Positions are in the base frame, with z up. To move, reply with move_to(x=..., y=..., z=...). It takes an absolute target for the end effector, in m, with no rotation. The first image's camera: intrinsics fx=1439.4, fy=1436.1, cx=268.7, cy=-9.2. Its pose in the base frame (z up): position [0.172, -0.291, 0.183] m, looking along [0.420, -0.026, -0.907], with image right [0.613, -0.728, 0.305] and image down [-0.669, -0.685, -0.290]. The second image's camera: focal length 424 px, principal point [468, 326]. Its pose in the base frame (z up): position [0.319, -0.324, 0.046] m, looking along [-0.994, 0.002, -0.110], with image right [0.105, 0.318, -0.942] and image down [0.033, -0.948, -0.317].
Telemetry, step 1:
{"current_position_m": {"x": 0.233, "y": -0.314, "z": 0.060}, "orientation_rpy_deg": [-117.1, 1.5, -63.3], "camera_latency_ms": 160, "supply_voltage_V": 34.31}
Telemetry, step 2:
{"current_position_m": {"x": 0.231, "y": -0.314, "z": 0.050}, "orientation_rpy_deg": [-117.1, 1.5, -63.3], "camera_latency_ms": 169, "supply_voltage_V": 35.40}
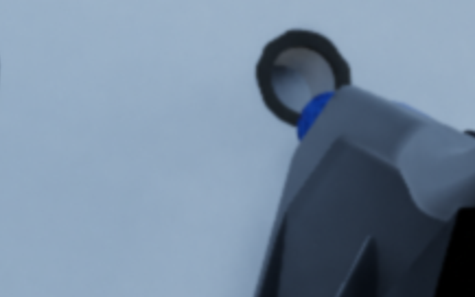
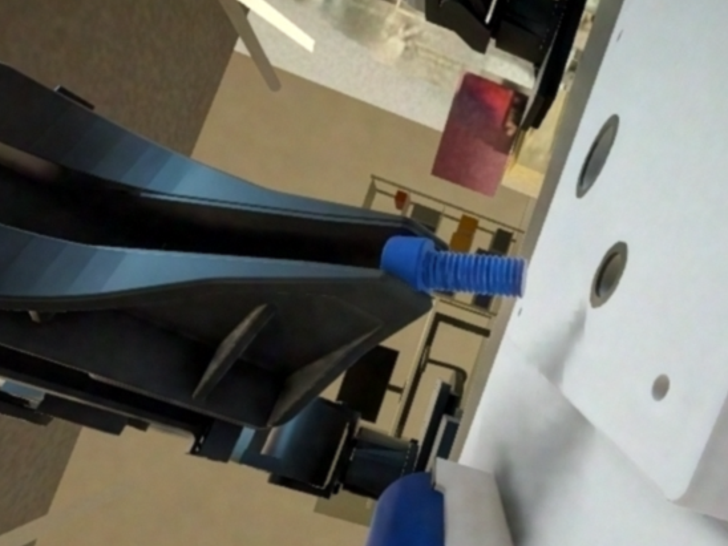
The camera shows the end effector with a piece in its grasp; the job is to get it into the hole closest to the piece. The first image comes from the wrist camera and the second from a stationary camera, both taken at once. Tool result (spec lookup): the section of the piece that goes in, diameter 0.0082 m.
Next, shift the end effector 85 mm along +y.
move_to(x=0.231, y=-0.229, z=0.050)
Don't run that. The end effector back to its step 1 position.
move_to(x=0.233, y=-0.314, z=0.060)
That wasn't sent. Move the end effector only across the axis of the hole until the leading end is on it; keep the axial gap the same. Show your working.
Now at {"x": 0.231, "y": -0.314, "z": 0.050}
Move by {"x": 0.008, "y": 0.005, "z": 0.000}
x: 0.231 + 0.008 = 0.239
y: -0.314 + 0.005 = -0.309
z: 0.050 + 0.000 = 0.050
=> move_to(x=0.239, y=-0.309, z=0.050)
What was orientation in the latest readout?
[-117.1, 1.5, -63.3]
